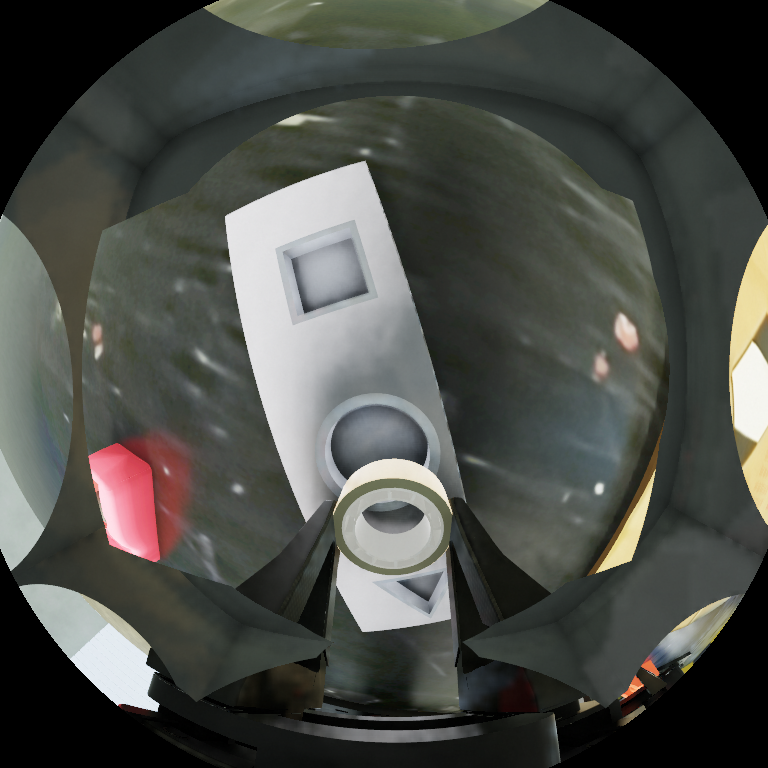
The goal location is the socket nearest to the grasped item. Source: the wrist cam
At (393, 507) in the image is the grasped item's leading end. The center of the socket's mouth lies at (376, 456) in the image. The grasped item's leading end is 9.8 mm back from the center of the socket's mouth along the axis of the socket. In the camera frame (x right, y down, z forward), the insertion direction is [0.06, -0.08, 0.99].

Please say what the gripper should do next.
Move the grasped item 9 mm to the left and 17 mm nearer to the camera. Then guide it straight in.
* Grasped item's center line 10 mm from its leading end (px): (393, 521)
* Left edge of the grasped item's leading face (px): (340, 500)
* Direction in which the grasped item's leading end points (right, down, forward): [0.04, -0.09, 1.00]
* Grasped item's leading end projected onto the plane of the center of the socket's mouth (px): (394, 496)
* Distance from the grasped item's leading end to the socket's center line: 20 mm
